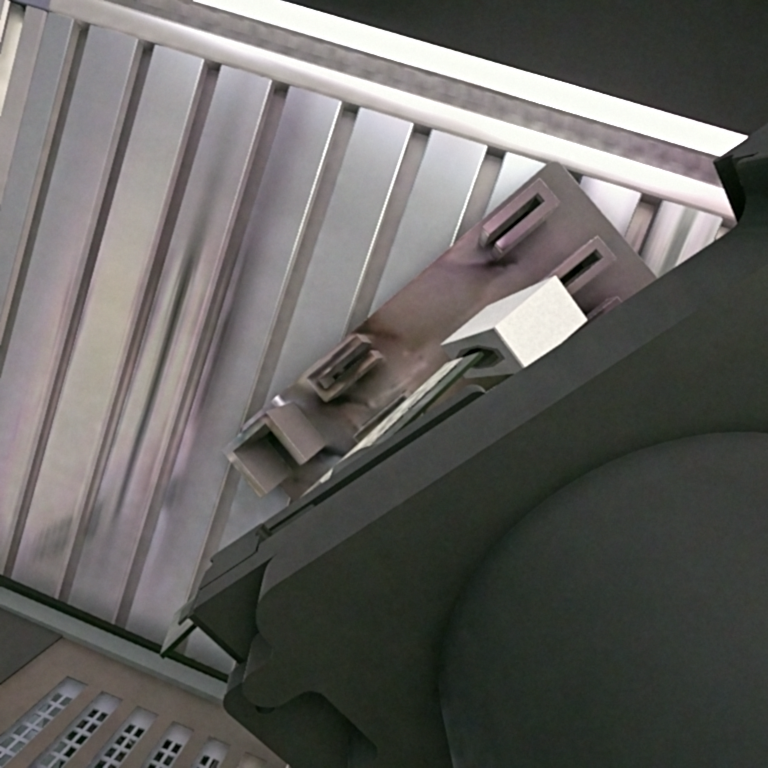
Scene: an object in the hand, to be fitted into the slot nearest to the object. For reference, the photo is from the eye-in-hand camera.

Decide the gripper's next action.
Tilt the object's rear end 2.8° up in the image and 6.4° away from the camera, pivoting on its leading end. Shift the object 3 mm down in the image and 14 mm away from the camera. Then push it straight in.
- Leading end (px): (462, 359)
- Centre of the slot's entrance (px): (476, 357)
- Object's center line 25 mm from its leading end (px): (417, 402)
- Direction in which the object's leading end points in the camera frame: [0.71, -0.64, 0.29]
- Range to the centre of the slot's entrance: 20.0 cm
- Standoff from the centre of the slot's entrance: 10 mm
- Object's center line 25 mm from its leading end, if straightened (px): (413, 400)
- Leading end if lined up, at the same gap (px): (458, 373)
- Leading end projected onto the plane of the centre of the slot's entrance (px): (481, 343)
